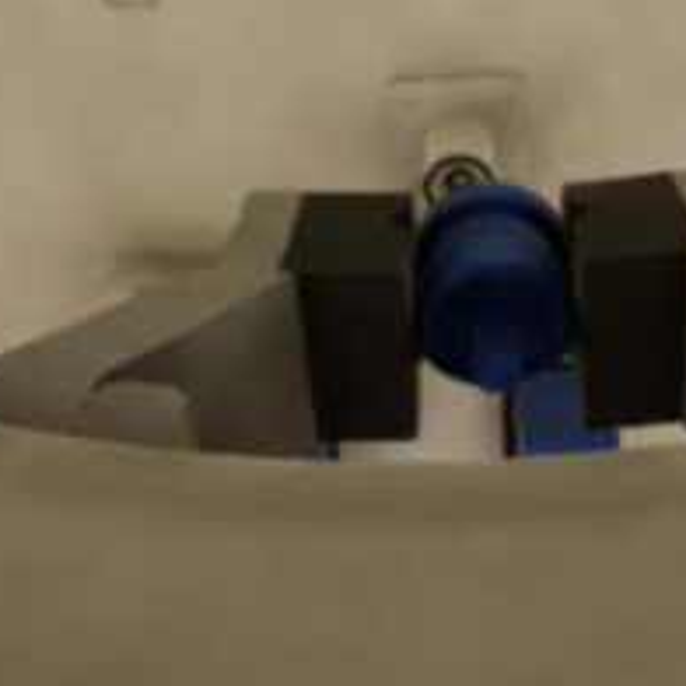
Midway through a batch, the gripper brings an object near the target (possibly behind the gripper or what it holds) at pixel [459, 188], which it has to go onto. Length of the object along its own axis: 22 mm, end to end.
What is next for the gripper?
Move the object 3.0 mm to the left and 3.3 mm away from the viewer. Then push it straight on.
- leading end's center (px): [490, 245]
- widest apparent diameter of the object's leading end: 154 px
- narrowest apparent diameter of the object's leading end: 126 px
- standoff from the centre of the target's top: 20.2 mm
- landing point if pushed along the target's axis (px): [485, 163]
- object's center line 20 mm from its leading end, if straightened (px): [497, 363]
